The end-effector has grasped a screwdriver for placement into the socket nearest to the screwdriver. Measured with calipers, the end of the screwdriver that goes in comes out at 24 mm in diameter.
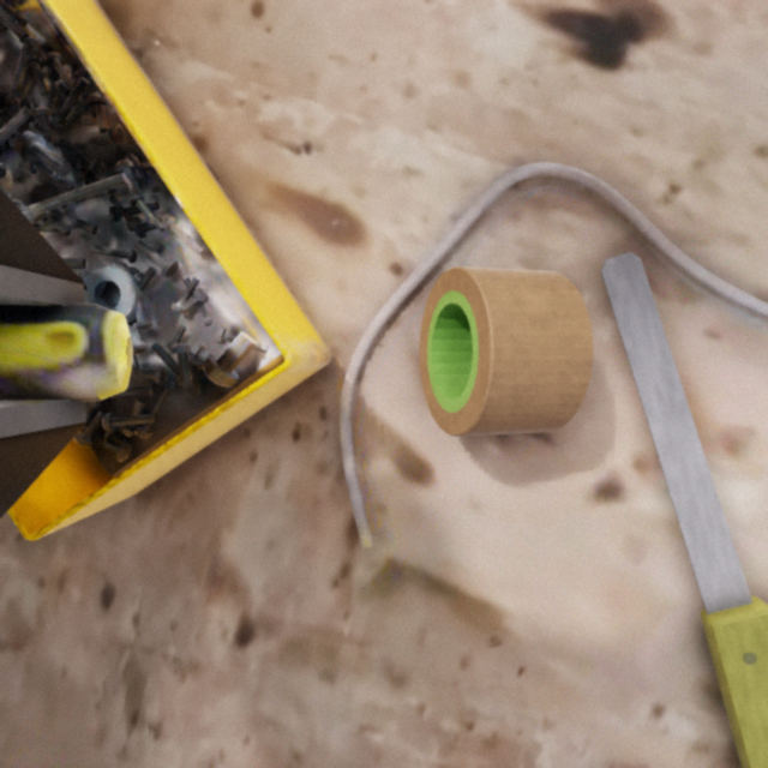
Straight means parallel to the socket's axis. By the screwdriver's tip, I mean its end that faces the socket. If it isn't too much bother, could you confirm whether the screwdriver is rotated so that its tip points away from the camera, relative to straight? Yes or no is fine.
No
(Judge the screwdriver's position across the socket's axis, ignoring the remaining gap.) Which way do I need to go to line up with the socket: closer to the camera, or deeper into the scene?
Closer to the camera.
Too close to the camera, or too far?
Too far.
